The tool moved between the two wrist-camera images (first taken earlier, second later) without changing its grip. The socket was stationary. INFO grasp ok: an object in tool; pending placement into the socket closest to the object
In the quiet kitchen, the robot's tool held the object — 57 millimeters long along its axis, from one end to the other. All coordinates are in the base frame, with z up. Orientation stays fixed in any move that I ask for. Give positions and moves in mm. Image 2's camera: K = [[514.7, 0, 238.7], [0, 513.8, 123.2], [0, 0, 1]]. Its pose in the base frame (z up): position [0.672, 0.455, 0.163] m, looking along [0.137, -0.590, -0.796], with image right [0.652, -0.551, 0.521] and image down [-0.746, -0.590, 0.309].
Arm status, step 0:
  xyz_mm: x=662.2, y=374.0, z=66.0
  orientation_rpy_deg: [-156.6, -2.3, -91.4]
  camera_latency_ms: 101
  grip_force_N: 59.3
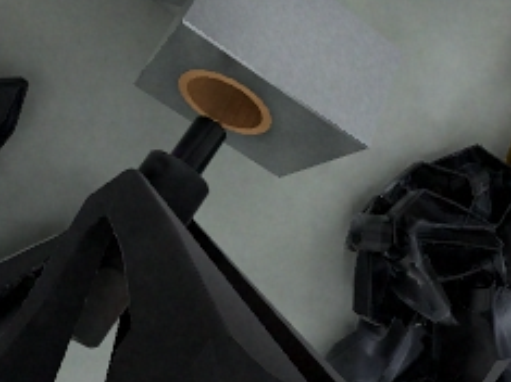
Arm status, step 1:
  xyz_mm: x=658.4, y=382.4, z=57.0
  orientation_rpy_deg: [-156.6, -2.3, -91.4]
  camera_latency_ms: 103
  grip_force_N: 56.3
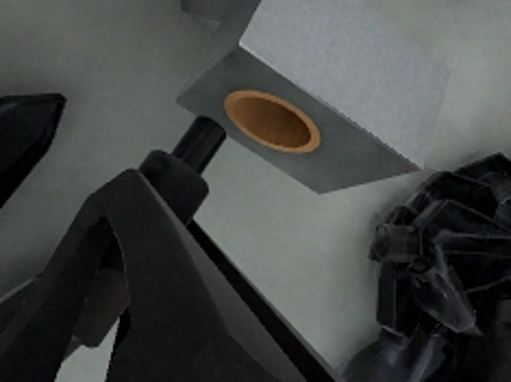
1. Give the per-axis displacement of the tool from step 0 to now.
x=-3.8, y=8.4, z=-9.0
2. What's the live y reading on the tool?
382.4
